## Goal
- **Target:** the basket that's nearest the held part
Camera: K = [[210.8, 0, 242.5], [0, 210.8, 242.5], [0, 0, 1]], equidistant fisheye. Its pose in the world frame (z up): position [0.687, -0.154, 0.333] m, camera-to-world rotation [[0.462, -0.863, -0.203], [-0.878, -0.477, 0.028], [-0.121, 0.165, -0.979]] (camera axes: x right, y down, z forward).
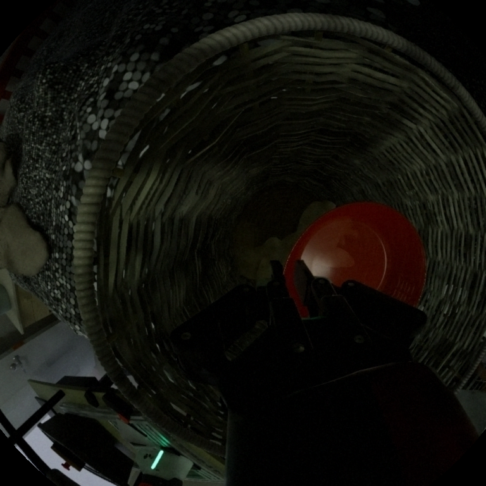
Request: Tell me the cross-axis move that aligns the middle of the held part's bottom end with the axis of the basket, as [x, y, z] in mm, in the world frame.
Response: [-12.7, 18.2, 0.0]

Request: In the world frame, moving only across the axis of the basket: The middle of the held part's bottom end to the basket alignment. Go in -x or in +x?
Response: -x

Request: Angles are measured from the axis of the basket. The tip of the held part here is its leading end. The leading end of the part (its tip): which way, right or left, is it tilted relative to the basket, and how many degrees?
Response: Right, 3°

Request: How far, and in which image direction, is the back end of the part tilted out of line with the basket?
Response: 3° to the left

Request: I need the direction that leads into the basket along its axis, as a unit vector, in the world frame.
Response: [0.00, 0.00, -1.00]

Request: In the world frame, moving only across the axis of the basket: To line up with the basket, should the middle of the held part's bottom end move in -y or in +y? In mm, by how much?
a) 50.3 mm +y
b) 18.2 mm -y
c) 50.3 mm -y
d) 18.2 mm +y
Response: d

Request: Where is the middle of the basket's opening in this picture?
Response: [313, 261]

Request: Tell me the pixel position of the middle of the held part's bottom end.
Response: [344, 268]

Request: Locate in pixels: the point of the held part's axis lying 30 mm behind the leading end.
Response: [354, 279]

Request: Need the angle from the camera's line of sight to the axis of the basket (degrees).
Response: 19 deg

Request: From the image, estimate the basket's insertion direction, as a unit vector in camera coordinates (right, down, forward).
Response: [0.12, -0.17, 0.98]

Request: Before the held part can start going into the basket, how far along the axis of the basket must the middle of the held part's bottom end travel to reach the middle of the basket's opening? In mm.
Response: Hard to tell at this size: about 32 to 56 mm. A closer look would help.

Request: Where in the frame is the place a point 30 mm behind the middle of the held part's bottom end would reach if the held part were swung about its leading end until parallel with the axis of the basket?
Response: [356, 279]

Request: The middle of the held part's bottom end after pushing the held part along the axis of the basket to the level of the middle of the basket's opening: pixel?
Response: [333, 259]
